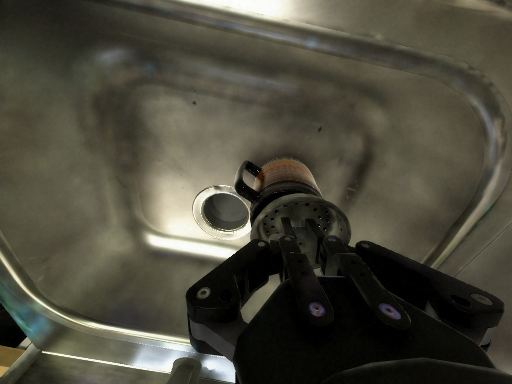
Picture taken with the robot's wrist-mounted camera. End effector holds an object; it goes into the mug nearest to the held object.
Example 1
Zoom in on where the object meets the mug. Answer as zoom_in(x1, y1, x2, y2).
zoom_in(200, 80, 380, 260)
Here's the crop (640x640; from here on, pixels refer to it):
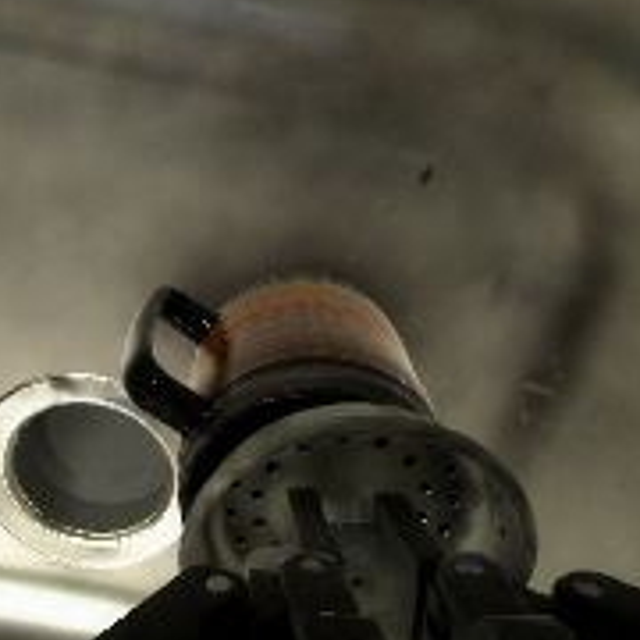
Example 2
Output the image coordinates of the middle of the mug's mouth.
[315, 513]
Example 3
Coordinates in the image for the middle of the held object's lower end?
[339, 504]
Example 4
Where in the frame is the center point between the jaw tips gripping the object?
[341, 526]
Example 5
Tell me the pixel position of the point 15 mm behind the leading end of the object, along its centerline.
[348, 545]
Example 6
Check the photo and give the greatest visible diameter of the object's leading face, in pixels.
243
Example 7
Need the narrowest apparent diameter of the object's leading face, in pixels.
184
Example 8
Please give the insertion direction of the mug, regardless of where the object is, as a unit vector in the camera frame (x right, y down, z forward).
[0.07, -0.46, 0.89]
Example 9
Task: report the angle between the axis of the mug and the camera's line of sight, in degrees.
38
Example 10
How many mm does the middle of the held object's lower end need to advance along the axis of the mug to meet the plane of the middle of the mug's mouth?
23 mm
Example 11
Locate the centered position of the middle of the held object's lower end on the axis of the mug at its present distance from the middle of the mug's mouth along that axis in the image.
[323, 562]
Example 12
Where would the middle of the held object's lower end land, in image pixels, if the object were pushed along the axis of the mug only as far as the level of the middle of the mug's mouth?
[330, 458]
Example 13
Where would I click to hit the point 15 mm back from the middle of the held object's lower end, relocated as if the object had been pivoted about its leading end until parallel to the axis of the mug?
[347, 541]
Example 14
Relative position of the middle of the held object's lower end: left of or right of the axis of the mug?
right
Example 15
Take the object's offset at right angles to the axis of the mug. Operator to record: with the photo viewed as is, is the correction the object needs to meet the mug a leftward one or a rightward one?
Leftward
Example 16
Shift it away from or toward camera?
Away
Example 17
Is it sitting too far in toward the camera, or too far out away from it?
Too far in toward the camera
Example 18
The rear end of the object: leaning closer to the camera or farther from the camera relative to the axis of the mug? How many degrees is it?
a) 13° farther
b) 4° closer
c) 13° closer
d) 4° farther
d
